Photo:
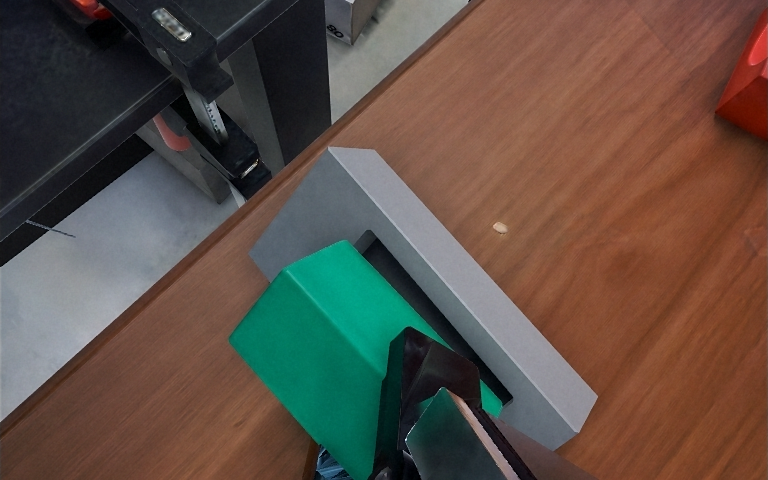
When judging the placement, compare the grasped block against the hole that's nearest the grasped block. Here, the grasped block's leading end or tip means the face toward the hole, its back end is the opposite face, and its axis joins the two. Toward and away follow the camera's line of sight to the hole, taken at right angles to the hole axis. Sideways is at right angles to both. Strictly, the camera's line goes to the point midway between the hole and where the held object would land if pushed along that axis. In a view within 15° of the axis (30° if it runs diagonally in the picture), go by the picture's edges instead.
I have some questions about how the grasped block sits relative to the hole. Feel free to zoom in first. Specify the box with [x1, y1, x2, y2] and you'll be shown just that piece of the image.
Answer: [280, 110, 650, 480]
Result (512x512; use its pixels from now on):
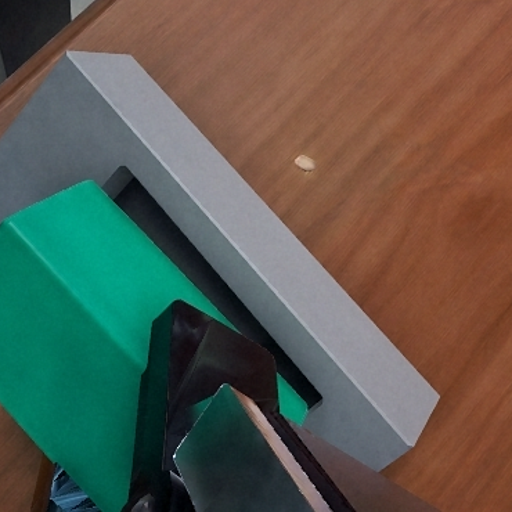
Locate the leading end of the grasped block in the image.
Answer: [154, 331]
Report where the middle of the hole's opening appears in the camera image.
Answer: [172, 320]
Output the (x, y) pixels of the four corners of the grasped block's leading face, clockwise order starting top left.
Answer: [90, 174], [314, 406], [216, 484], [15, 266]
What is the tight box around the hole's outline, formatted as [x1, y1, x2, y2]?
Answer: [43, 162, 327, 484]
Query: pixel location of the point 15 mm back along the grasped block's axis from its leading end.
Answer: [119, 364]
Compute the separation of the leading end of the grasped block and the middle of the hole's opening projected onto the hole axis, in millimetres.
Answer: 7.4
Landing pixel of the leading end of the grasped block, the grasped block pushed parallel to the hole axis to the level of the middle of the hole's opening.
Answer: [172, 321]
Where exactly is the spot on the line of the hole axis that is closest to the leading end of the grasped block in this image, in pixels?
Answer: [154, 330]
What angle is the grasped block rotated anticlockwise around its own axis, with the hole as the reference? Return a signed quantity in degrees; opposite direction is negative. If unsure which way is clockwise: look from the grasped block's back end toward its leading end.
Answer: 0
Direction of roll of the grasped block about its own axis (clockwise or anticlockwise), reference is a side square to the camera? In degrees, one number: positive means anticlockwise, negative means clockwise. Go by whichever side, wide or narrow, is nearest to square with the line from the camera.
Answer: +1
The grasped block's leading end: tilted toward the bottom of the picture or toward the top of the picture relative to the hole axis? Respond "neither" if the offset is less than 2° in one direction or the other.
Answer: Up
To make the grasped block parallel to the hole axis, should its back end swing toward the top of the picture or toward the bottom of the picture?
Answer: Up
